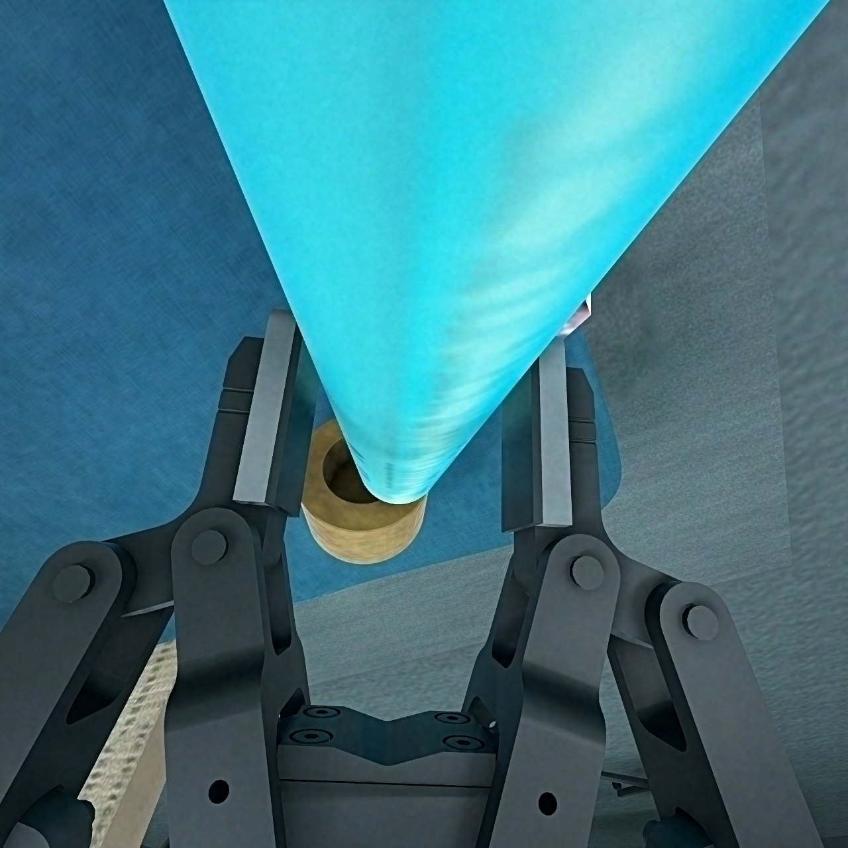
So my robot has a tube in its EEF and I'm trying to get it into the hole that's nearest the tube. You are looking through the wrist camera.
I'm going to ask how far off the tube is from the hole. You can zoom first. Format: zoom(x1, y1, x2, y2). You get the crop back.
zoom(230, 170, 660, 600)
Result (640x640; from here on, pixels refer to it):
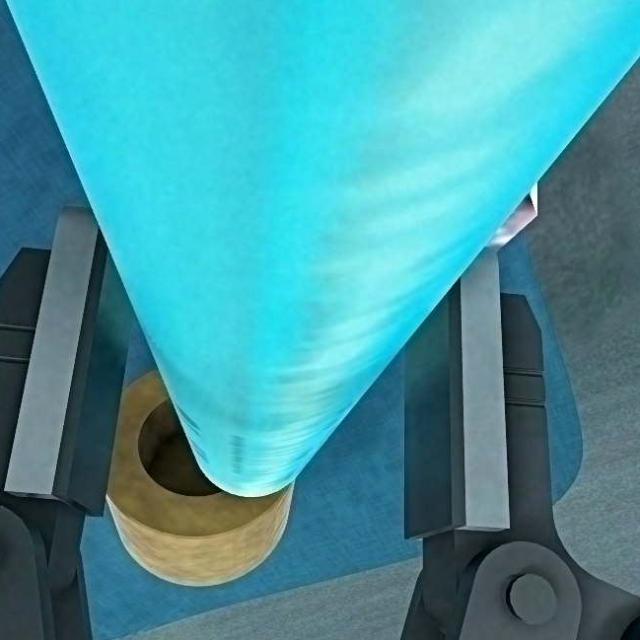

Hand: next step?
Swing the tube's tail end 20° away from the camera, pivoting on its leading end. Move the tube 19.1 mm left and 5.5 mm away from the camera. Then push it straight in.

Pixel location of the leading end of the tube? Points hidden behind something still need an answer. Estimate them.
[251, 438]

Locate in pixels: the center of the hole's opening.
[198, 441]

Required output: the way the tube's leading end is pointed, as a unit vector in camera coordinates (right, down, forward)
[-0.08, 0.25, 0.97]

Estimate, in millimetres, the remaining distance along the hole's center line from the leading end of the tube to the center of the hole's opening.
11.3 mm

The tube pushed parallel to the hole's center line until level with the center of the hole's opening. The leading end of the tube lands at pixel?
[250, 453]
